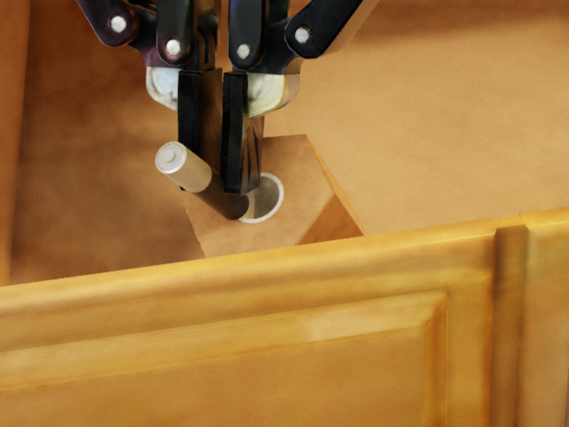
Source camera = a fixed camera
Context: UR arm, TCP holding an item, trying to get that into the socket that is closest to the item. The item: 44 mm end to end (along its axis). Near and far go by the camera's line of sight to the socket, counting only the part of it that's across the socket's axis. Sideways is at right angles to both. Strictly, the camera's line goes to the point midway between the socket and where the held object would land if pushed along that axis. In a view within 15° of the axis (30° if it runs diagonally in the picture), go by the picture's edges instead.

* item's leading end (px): (235, 206)
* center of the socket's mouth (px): (256, 197)
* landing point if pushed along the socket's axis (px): (236, 207)
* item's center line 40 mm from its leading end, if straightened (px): (181, 140)
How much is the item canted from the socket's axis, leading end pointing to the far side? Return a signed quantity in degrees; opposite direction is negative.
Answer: +6
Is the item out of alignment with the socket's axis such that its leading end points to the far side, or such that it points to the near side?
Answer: far side
